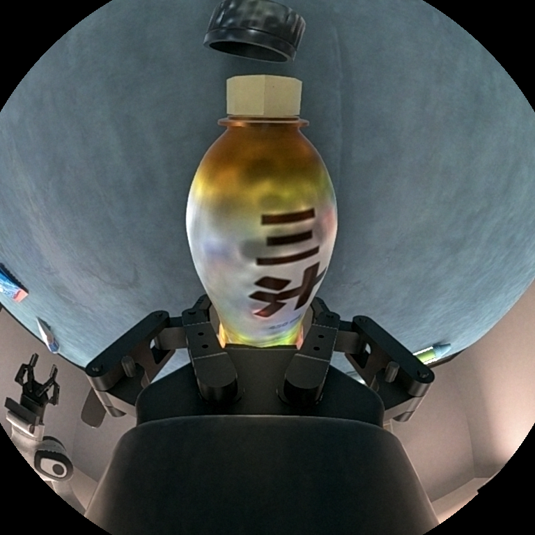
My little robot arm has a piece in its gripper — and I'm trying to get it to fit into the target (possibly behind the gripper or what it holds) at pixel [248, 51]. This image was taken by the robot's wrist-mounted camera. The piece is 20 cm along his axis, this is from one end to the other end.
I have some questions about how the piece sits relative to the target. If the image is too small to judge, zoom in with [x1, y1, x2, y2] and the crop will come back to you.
[120, 20, 410, 310]
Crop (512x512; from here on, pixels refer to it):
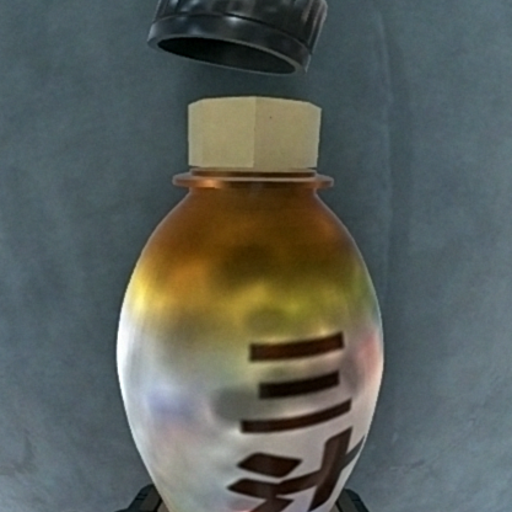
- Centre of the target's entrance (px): (227, 55)
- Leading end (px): (255, 103)
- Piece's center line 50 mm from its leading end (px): (250, 320)
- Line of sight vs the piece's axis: 84 deg
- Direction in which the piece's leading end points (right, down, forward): [0.03, -0.71, -0.70]
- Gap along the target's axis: 9 mm
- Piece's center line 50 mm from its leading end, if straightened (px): (201, 315)
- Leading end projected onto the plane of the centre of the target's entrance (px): (267, 63)
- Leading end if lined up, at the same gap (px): (215, 95)
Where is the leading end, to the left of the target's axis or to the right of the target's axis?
Right
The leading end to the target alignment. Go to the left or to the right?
Left
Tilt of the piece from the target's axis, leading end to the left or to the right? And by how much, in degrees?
Left, 13 deg
